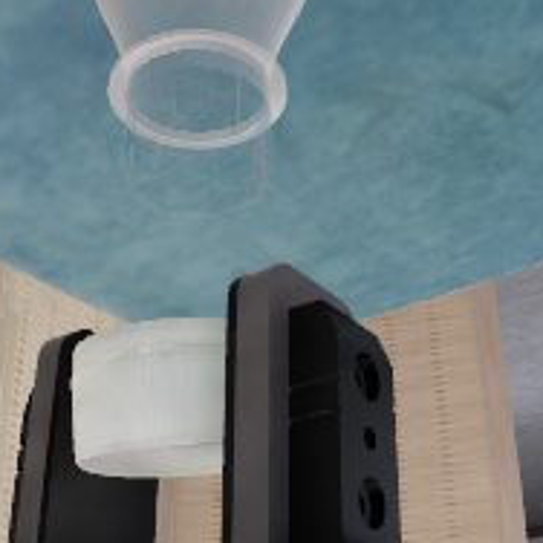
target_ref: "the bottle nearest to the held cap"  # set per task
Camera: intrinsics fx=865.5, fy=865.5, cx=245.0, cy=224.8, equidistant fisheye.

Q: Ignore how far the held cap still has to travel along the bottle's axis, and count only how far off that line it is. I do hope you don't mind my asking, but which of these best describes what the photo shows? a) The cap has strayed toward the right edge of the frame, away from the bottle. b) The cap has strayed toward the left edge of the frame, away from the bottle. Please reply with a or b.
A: b

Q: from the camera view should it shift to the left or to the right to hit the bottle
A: to the right

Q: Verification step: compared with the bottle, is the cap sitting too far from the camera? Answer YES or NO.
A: NO

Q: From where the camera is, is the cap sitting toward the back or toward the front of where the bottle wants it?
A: front

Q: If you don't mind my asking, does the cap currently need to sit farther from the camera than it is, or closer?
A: farther

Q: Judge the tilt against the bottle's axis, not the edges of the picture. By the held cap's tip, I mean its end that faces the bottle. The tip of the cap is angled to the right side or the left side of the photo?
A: It is angled to the left side.

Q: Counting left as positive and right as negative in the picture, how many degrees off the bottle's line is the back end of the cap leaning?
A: -5°

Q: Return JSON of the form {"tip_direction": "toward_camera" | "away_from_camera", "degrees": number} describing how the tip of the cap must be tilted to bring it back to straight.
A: {"tip_direction": "away_from_camera", "degrees": 7}

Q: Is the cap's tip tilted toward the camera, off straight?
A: Yes.

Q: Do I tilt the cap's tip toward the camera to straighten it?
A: No.
